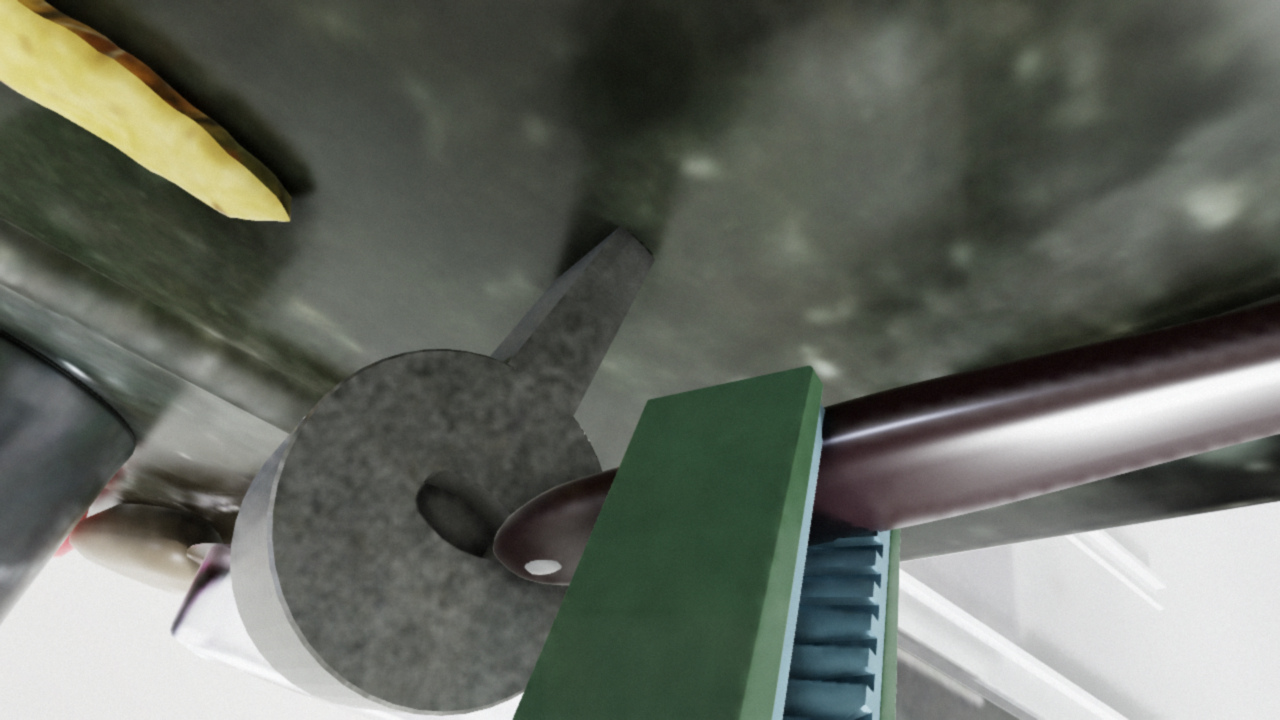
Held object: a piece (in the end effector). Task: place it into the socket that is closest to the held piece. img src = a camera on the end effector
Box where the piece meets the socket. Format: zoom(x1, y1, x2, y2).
zoom(360, 410, 670, 720)
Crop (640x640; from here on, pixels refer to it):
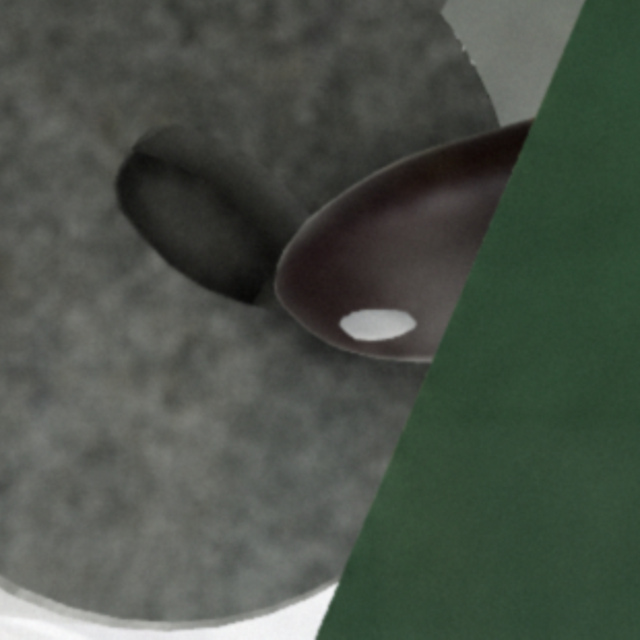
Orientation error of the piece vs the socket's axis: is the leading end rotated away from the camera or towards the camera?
towards
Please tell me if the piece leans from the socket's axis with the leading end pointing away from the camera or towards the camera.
towards
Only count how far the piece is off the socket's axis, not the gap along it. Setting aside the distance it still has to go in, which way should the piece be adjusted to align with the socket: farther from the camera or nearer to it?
Nearer
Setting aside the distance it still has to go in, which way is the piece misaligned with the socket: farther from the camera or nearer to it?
Farther
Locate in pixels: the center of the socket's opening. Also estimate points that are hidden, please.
(221, 216)
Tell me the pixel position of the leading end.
(302, 299)
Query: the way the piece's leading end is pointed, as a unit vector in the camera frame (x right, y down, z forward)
[-0.82, 0.32, 0.48]
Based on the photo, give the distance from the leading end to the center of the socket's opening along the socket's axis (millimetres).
4.5 mm
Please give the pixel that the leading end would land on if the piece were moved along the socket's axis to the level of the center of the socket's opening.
(277, 307)
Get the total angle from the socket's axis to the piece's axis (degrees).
19°
